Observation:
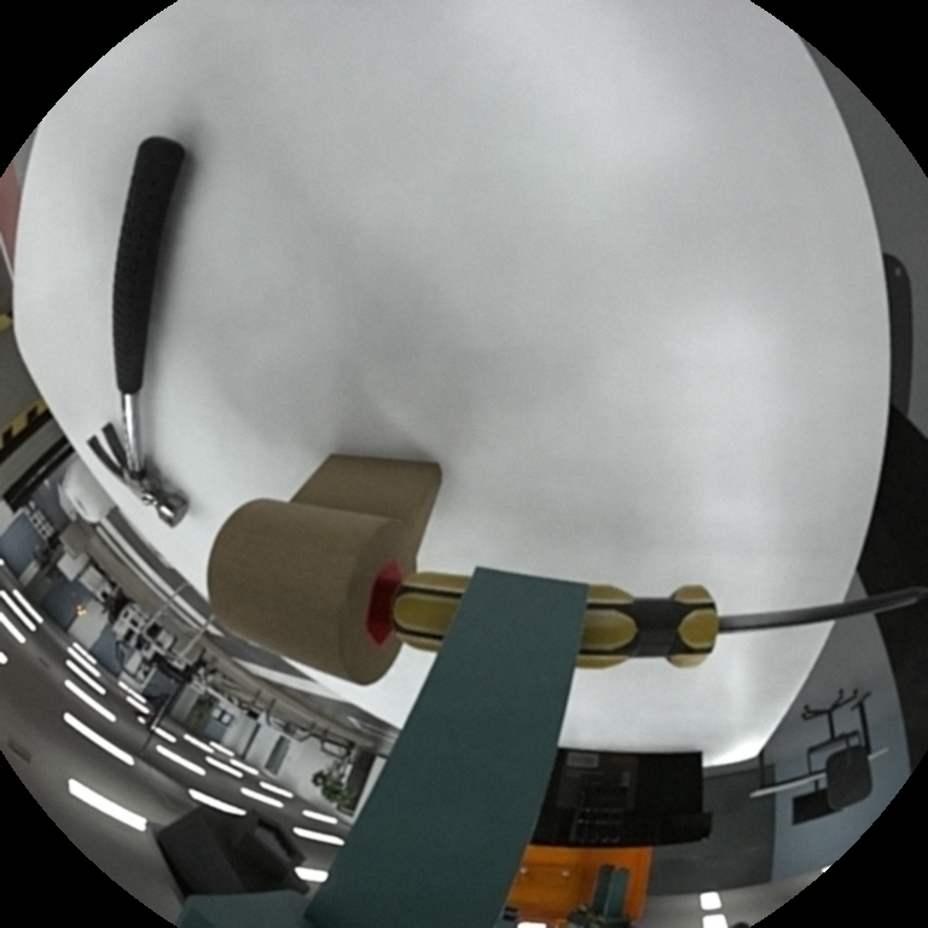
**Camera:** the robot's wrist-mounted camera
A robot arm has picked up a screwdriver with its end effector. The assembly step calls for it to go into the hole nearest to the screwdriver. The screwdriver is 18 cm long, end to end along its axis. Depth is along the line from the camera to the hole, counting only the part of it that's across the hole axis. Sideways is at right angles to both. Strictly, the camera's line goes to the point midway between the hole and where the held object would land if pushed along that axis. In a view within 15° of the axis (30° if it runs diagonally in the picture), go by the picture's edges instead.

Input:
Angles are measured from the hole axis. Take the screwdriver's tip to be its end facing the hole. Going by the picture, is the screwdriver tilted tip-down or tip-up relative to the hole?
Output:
tip-down

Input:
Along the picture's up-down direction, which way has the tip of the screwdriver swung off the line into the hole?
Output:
Downward

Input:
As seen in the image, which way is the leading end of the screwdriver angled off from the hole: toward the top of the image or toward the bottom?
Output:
bottom

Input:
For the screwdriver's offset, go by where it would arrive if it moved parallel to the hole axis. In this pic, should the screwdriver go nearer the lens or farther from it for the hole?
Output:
Farther

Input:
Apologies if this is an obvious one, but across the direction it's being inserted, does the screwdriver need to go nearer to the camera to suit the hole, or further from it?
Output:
further
